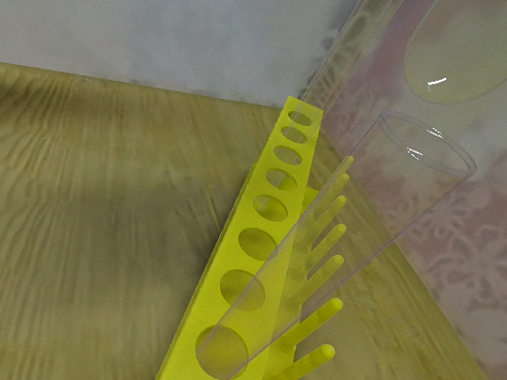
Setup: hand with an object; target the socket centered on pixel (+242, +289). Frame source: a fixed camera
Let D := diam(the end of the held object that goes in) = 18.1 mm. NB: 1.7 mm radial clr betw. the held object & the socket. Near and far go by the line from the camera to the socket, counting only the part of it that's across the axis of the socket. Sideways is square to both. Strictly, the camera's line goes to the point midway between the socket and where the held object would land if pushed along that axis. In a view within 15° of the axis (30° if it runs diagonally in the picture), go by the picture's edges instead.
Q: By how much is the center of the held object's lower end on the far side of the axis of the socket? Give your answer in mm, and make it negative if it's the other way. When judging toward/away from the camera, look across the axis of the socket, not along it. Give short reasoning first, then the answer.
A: Leading end at x=422, y=98, socket at x=242, y=289
Gap along the axis ≈ 96.5 mm
Pushed straight in, it lands at x=245, y=311
Its miss has a component of 16.2 px closer to the camera
Scale that way ≈ 1.8 px/mm
Offset = 16.2 / 1.8 = 9.0 mm
Answer: -9.0
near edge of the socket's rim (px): x=230, y=304
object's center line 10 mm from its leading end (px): x=467, y=44
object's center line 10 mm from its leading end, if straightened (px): x=467, y=44
